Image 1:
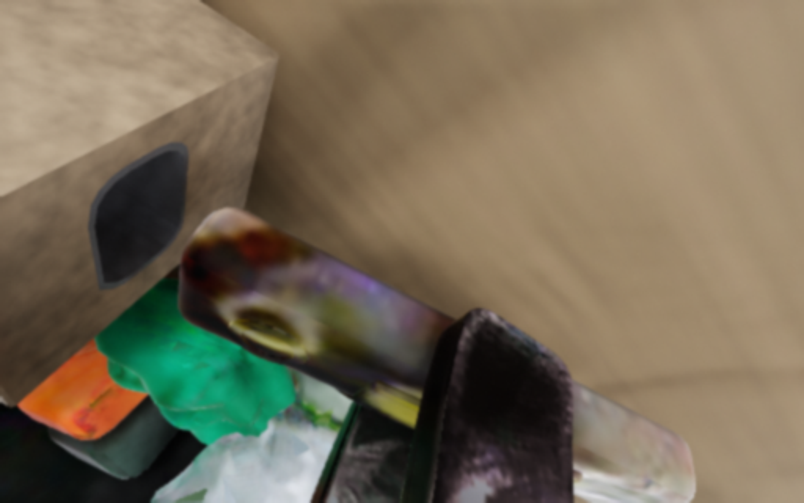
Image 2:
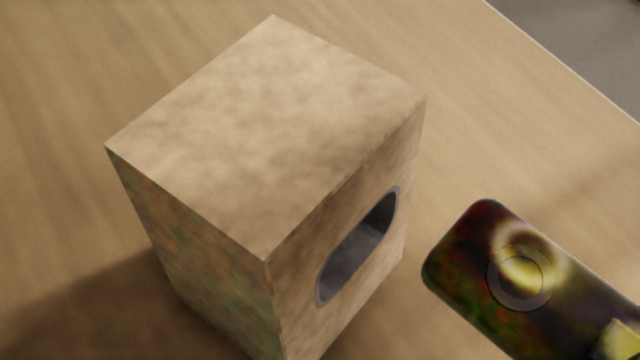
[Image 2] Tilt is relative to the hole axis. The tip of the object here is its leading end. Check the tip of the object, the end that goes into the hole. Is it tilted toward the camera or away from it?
Toward the camera
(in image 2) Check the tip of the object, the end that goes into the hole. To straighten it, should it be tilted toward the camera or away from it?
Away from it
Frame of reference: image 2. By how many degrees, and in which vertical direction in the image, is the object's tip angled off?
6.9° up
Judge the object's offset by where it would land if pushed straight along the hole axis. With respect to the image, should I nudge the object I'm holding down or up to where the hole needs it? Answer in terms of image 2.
down
